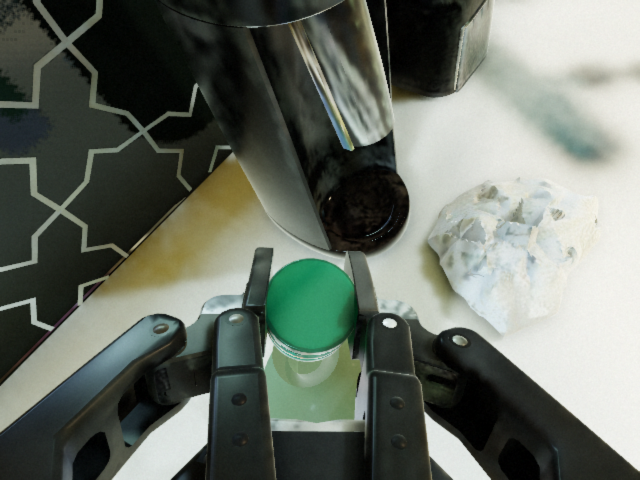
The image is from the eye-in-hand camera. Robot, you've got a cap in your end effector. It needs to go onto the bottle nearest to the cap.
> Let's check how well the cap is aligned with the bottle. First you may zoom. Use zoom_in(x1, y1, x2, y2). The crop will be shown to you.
zoom_in(210, 200, 450, 440)
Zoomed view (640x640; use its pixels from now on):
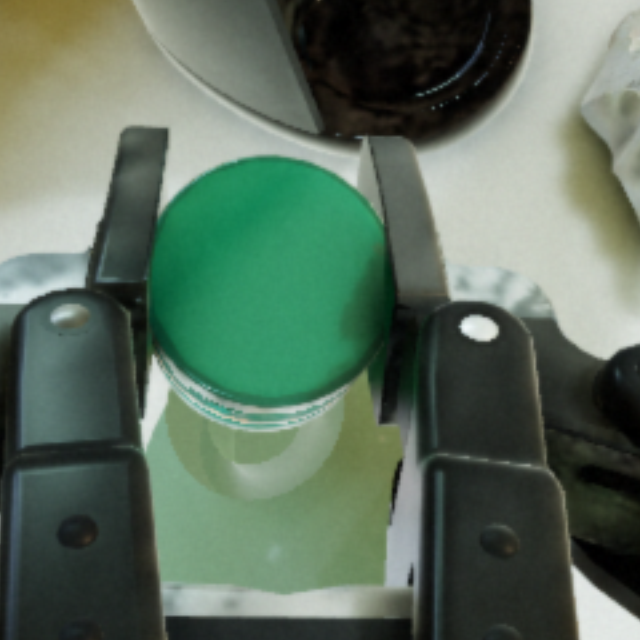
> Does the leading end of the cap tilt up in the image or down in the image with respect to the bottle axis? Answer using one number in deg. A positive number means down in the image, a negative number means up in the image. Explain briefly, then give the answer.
Leading end at (260,317)
20 mm back along its center line: (270,280)
If it were straight, that would be at (227,270)
The difference has a component of 10.6 px down in the image
At about 7.8 px/mm, that's 10.6 / 7.8 = 1.4 mm
Its rear end leans asin(1.4 / 20) = 4° that way, so its leading end points up in the image
Final answer: -4
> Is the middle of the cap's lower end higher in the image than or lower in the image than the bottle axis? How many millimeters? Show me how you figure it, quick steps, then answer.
Leading end at (260,317), bottle at (254,404)
Gap along the axis ≈ 4.4 mm
Pushed straight on, it lands at (267,326)
Its miss has a component of 77.4 px up in the image
Scale that way ≈ 7.09 px/mm
Offset = 77.4 / 7.09 = 10.9 mm
Final answer: Higher, 10.9 mm
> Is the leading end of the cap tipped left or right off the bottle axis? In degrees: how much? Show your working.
Leading end at (260,317)
20 mm back along its center line: (270,280)
If it were straight, that would be at (227,270)
The difference has a component of 41.1 px right
At about 7.98 px/mm, that's 41.1 / 7.98 = 5.2 mm
Its rear end leans asin(5.2 / 20) = 15° that way, so its leading end points left
Final answer: Left, 15°
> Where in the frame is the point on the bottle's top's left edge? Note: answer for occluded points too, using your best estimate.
(165,407)
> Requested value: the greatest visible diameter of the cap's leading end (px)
223 px
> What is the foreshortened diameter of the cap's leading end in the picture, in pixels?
220 px
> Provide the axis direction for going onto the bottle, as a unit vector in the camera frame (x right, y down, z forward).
[0.18, 0.46, 0.87]
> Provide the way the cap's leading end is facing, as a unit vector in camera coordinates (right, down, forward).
[-0.08, 0.40, 0.91]
